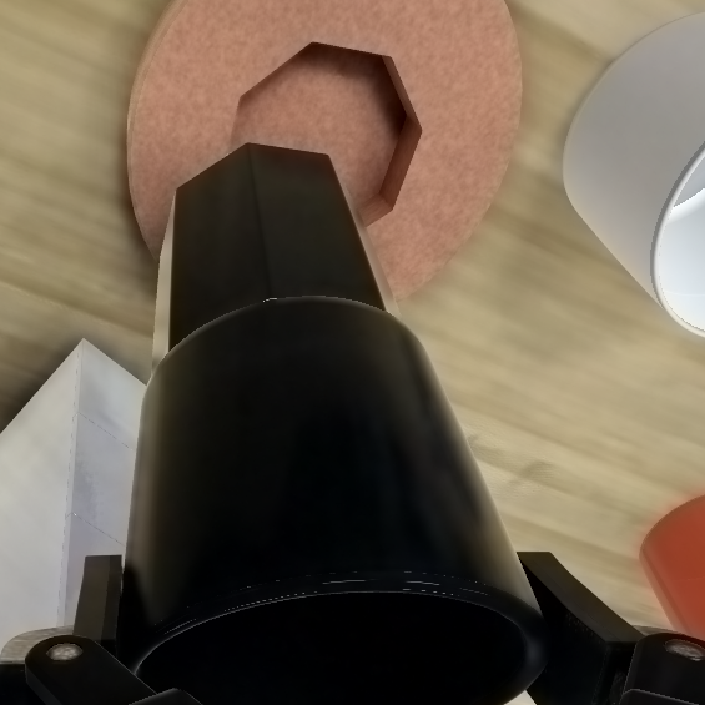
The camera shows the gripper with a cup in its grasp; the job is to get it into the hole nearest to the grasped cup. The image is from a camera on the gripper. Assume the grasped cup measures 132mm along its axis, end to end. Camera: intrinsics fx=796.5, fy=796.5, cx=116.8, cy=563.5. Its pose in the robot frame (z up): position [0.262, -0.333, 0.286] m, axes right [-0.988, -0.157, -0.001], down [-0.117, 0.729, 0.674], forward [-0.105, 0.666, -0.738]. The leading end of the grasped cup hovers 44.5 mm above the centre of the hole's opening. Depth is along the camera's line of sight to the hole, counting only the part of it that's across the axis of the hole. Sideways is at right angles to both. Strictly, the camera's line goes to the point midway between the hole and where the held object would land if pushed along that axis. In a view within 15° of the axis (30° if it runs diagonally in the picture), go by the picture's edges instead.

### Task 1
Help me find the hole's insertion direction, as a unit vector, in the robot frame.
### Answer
[0.00, 0.00, -1.00]
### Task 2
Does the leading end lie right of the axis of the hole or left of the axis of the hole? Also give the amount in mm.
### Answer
24 mm left
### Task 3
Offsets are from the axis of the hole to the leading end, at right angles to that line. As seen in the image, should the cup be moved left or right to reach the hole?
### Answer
Right
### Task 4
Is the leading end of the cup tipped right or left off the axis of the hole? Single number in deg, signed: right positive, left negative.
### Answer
8.6
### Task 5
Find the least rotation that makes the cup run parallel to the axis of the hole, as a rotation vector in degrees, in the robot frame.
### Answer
[16, 2, 0]
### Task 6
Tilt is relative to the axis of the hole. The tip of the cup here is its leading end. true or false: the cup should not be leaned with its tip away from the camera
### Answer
false
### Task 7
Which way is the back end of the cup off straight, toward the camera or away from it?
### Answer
Away from the camera, by 13.4°.
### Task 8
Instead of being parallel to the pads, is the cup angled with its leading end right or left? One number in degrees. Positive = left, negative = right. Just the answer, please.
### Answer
1.0
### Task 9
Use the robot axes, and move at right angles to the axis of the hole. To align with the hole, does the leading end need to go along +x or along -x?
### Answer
-x
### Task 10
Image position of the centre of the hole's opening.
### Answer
(319, 156)
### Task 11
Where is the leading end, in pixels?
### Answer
(257, 235)
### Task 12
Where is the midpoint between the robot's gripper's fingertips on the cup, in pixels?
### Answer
(300, 579)
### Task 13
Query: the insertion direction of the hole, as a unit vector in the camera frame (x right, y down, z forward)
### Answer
[0.00, -0.67, 0.74]
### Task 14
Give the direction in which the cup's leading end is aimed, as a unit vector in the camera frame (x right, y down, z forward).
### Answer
[0.00, -0.85, 0.53]
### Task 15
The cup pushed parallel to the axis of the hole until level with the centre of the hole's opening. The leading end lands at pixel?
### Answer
(239, 182)
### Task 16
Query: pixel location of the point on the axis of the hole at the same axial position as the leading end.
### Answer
(350, 206)
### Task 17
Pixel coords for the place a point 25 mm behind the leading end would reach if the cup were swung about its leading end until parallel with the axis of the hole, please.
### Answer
(270, 272)
